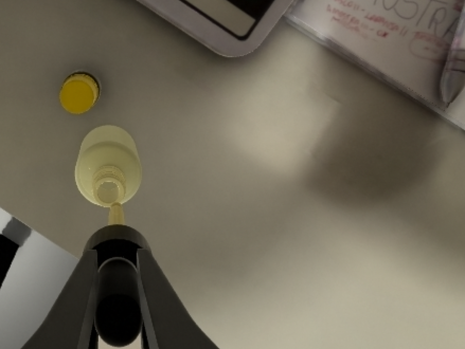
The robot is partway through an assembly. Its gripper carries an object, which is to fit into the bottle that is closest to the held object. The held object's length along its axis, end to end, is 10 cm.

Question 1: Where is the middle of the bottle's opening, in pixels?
[108, 192]
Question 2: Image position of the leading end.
[116, 206]
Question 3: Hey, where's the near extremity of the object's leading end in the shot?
[116, 200]
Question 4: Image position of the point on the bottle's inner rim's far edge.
[108, 202]
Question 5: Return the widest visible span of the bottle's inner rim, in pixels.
22
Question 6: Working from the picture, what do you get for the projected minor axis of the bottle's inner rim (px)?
21
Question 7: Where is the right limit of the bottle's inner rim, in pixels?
[119, 192]
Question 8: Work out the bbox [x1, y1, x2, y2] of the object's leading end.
[110, 200, 121, 212]
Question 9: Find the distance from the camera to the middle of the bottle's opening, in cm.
19.8 cm
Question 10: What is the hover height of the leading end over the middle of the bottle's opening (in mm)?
7.7
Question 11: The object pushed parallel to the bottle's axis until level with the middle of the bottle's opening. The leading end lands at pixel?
[115, 200]
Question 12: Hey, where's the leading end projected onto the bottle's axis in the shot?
[108, 198]
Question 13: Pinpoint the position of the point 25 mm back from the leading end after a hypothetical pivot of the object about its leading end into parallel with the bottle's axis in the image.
[117, 231]
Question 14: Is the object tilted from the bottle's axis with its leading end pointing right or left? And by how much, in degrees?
0.6° right
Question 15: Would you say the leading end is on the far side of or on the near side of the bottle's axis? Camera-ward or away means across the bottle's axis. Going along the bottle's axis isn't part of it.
far side
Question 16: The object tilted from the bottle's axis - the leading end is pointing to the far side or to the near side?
far side
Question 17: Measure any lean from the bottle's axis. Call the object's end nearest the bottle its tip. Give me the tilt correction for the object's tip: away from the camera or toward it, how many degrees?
Toward the camera, 8.6°
